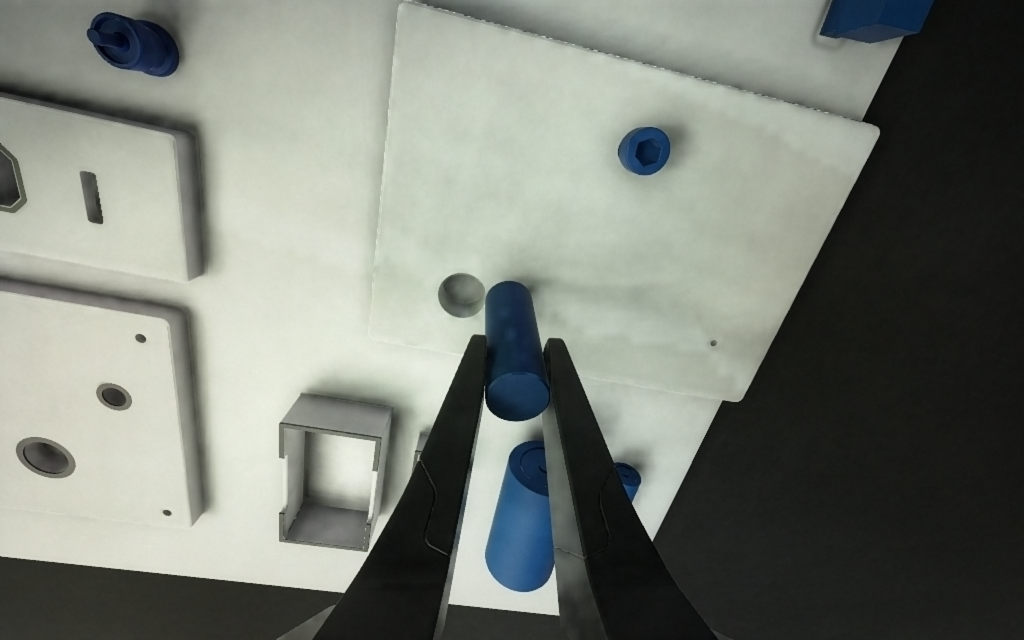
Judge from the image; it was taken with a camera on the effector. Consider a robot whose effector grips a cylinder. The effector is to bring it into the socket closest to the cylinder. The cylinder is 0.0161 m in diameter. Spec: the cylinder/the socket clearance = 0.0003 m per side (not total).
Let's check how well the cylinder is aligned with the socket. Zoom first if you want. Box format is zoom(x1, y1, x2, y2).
zoom(400, 190, 660, 450)
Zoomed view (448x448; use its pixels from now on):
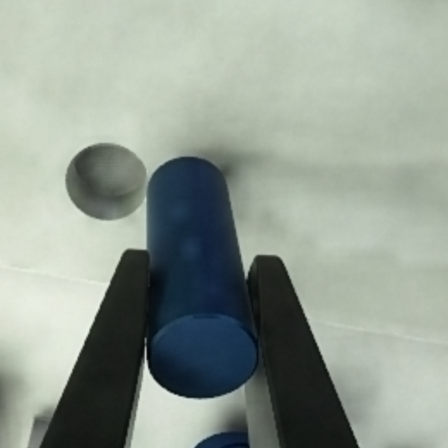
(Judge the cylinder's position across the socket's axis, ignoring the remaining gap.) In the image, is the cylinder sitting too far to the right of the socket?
Yes
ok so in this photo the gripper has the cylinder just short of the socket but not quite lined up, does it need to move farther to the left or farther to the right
farther to the left
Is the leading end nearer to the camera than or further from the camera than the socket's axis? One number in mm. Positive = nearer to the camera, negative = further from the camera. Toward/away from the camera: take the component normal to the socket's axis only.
2
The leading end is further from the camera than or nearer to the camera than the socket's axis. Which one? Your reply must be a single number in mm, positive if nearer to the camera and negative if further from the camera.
2
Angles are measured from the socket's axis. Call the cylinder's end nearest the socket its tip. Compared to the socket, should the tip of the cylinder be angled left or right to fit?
Right.
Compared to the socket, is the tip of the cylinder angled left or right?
Left.
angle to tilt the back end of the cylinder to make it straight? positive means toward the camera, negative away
+7°
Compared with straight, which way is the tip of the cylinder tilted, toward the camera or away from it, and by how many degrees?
Toward the camera, 7°
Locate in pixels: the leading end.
(187, 191)
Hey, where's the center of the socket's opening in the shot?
(107, 182)
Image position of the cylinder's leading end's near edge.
(191, 155)
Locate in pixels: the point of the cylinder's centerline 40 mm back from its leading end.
(199, 319)
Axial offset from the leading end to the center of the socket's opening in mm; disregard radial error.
6 mm
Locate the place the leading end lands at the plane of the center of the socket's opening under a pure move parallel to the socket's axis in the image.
(186, 181)
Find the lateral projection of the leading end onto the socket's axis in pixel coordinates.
(105, 193)
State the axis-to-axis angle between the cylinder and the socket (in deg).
7 deg
